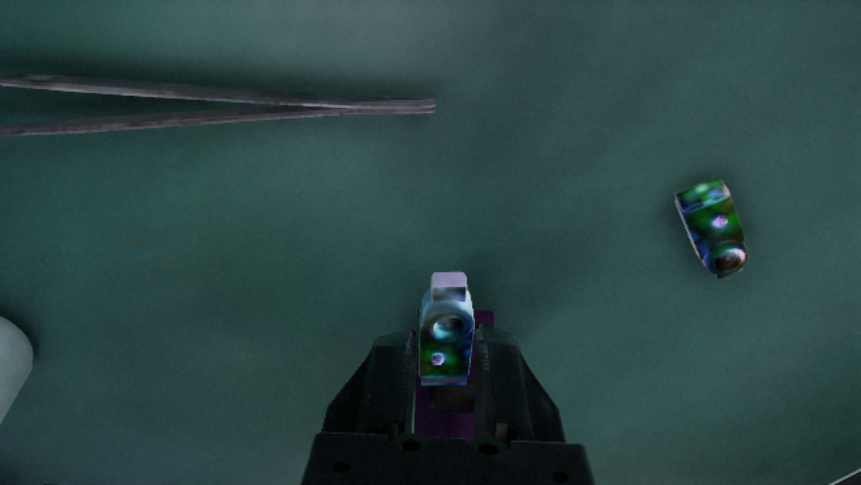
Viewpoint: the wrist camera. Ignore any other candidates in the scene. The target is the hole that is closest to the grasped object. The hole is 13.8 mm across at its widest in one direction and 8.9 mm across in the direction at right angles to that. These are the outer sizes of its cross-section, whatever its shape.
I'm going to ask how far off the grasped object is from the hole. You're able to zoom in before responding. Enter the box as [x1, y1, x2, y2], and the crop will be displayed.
[310, 250, 540, 480]
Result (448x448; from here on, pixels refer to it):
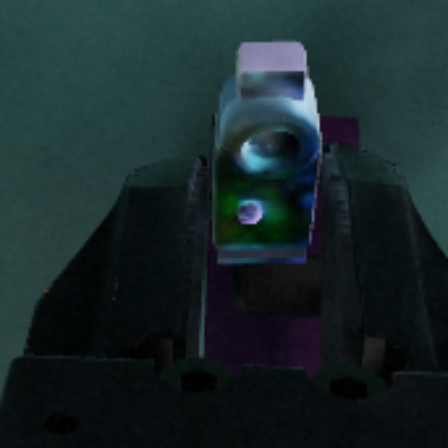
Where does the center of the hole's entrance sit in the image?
[291, 284]
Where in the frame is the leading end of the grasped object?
[260, 240]
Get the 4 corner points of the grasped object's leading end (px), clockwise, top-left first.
[213, 216], [303, 215], [308, 263], [214, 265]
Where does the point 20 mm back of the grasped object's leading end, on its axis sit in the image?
[267, 138]
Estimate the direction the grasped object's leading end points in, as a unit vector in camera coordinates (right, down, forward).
[-0.04, 0.76, 0.65]
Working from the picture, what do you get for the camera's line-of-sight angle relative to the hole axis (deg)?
37
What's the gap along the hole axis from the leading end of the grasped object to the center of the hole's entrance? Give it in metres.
0.0095 m
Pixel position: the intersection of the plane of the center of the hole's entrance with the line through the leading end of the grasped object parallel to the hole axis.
[258, 284]
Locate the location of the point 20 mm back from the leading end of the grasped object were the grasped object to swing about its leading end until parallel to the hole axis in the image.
[264, 136]
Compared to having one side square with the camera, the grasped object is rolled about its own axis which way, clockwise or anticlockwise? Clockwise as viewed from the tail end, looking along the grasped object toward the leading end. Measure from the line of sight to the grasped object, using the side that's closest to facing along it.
Anticlockwise
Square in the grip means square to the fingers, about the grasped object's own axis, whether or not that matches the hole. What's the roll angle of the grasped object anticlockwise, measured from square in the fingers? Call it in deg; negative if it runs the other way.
5
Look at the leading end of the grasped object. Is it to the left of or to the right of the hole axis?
Left
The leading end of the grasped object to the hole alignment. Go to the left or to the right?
Right
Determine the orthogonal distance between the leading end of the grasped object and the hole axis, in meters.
0.0046
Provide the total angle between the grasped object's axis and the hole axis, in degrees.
1
